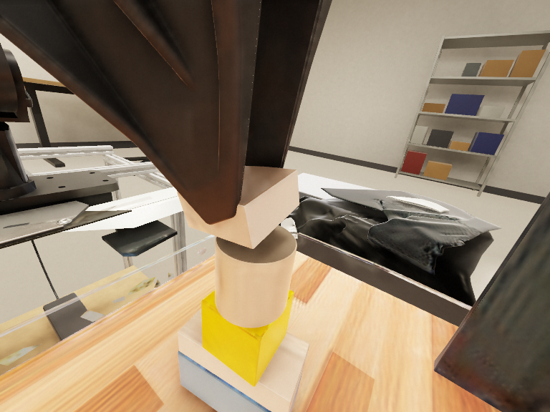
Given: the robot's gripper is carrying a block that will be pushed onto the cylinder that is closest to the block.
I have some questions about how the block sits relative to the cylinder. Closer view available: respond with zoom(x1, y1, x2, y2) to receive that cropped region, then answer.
zoom(100, 140, 290, 330)
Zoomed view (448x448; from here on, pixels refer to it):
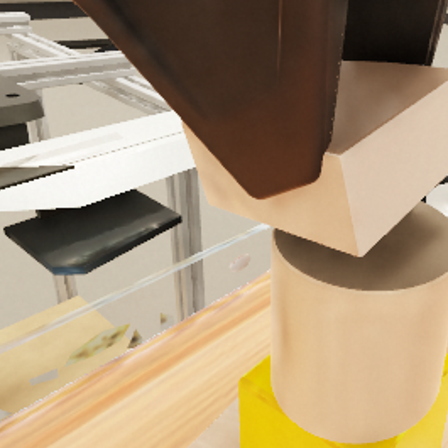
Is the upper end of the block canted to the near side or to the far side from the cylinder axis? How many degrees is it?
Near side, 4°
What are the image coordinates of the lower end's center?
[345, 179]
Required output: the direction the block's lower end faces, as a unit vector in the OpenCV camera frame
[0.11, 0.88, 0.46]
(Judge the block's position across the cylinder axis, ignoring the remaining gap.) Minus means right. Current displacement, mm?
5 mm
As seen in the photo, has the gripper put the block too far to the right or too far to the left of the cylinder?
It has put it too far to the left.
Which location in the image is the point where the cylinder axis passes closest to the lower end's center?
[374, 186]
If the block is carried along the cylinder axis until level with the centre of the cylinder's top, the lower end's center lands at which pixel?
[342, 223]
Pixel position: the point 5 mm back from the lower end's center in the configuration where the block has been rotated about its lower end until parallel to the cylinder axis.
[347, 149]
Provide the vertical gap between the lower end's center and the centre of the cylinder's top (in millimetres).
8 mm
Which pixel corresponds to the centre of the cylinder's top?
[370, 231]
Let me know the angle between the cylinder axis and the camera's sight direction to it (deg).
58°
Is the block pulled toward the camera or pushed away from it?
pushed
